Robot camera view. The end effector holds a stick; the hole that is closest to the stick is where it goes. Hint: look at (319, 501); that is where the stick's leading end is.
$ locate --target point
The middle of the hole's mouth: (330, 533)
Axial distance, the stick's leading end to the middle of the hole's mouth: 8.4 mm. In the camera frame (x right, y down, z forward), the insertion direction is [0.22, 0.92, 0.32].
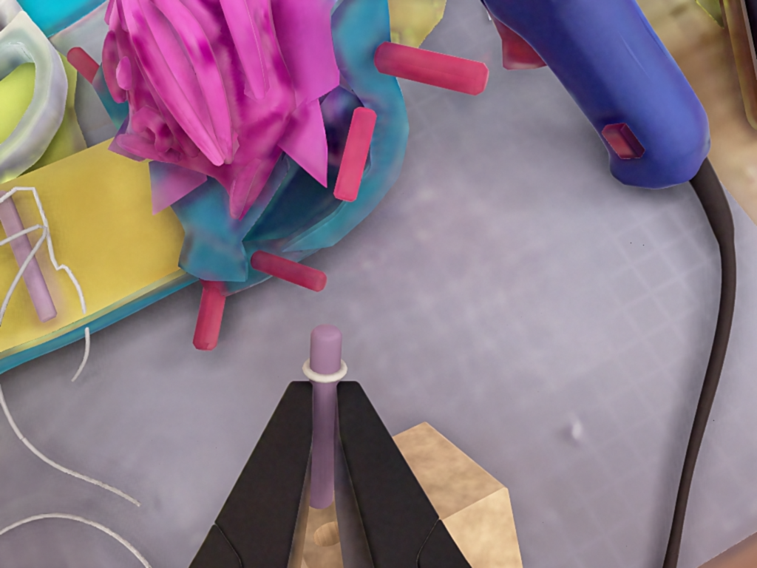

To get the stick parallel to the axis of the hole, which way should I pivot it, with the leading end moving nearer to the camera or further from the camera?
Nearer
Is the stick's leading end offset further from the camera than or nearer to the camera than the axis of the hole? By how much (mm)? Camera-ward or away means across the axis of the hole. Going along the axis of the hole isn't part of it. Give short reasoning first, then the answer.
Leading end at (319, 501), hole at (330, 533)
Gap along the axis ≈ 8.4 mm
Pushed straight in, it lands at (329, 534)
Its miss has a component of 0.7 px nearer to the camera
Scale that way ≈ 3.16 px/mm
Offset = 0.7 / 3.16 = 0.2 mm
Answer: Nearer, 0.2 mm
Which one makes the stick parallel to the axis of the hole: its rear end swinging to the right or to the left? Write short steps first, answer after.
Leading end at (319, 501)
30 mm back along its center line: (324, 377)
If it were straight, that would be at (279, 370)
The difference has a component of 40.5 px to the right
At about 5.52 px/mm, that's 40.5 / 5.52 = 7.3 mm
Its rear end leans asin(7.3 / 30) = 14° that way, so its leading end points to the left
Answer: Left
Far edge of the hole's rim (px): (326, 523)
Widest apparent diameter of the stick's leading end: 28 px
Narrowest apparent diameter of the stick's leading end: 20 px
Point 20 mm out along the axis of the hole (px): (305, 452)
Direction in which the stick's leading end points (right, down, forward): [-0.07, 0.89, 0.44]
